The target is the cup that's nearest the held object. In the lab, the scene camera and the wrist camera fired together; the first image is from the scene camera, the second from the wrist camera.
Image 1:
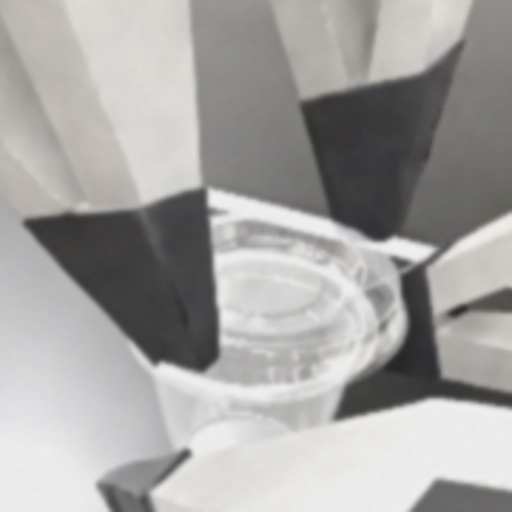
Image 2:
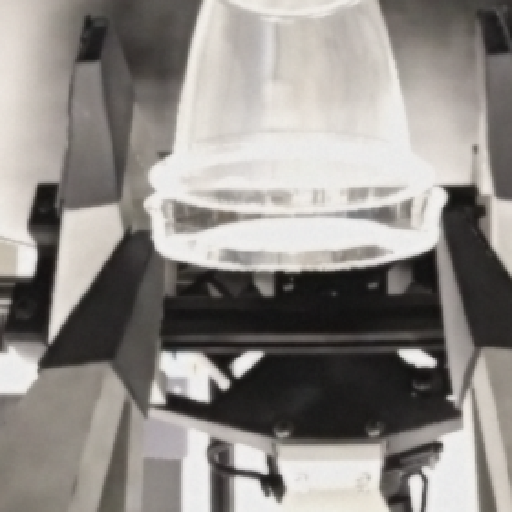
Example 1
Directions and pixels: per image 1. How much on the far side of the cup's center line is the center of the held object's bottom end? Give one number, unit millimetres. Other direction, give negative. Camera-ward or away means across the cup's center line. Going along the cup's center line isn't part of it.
-1.0
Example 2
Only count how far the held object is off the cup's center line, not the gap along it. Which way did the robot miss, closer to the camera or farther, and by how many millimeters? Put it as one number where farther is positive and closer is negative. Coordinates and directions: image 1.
-1.0 mm
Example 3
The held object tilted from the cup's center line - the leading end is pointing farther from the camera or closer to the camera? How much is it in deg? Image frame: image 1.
Closer, 1°
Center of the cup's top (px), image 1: (252, 316)
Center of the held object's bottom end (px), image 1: (265, 308)
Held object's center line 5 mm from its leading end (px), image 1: (266, 282)
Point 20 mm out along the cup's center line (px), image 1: (257, 209)
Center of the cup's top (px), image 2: (291, 188)
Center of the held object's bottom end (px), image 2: (295, 206)
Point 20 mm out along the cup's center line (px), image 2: (292, 317)
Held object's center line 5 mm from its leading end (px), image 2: (296, 237)
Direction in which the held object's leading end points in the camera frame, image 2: [-0.02, -0.97, 0.24]
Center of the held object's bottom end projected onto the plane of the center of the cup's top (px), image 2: (295, 191)
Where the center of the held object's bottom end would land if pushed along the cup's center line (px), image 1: (264, 319)
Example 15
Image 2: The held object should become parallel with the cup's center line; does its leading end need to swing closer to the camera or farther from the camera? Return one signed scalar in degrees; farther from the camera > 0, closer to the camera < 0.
-1
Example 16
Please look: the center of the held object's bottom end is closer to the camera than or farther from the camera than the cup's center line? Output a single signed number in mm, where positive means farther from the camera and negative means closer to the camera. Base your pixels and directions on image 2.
+2.3
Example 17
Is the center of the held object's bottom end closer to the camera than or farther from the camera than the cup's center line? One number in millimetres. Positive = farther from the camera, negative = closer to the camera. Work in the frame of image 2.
+2.3
